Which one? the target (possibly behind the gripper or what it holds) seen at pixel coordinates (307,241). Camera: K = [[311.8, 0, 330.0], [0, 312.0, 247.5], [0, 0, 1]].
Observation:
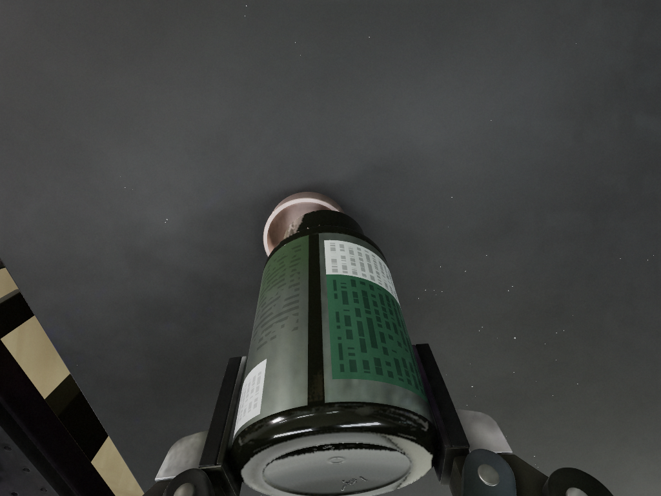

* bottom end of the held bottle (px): (324, 244)
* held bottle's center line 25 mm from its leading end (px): (326, 273)
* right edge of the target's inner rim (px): (348, 243)
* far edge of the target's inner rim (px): (305, 277)
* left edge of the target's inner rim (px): (266, 238)
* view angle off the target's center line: 22.1°
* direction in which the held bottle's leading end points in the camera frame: [-0.05, -0.61, 0.79]
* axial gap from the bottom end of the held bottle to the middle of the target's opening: 7 mm
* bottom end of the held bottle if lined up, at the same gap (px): (307, 245)
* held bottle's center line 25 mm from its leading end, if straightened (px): (324, 263)
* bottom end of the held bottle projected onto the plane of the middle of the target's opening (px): (324, 240)

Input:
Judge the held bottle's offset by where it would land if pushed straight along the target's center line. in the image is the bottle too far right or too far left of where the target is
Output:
too far right

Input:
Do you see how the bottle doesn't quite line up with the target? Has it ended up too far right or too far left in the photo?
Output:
It's ended up too far right.

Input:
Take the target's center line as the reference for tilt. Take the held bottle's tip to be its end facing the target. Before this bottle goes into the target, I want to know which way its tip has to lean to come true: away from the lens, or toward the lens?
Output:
Away from the lens

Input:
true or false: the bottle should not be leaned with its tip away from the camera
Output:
false
